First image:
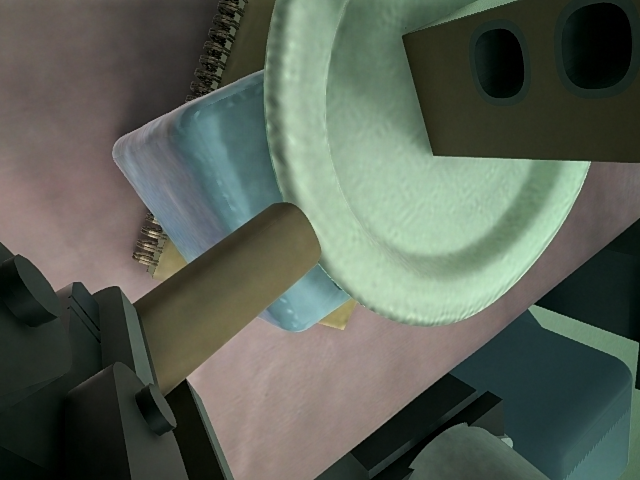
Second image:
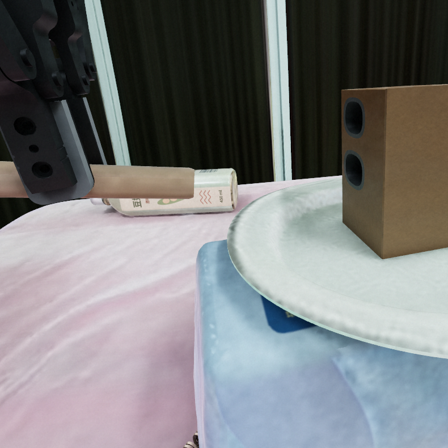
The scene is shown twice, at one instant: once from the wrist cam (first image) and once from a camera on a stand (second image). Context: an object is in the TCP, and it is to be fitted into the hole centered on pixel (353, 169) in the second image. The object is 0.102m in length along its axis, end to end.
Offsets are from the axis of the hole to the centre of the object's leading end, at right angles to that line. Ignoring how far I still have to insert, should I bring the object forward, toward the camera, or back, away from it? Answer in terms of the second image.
I should bring it back.
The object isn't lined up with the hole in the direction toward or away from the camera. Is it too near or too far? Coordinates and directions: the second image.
Too near
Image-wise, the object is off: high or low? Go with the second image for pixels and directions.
High
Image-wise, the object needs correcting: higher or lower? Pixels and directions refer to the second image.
Lower
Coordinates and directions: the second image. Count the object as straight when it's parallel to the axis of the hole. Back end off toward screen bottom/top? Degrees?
Toward screen top, 8°
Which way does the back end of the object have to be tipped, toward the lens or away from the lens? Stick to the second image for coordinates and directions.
Away from the lens
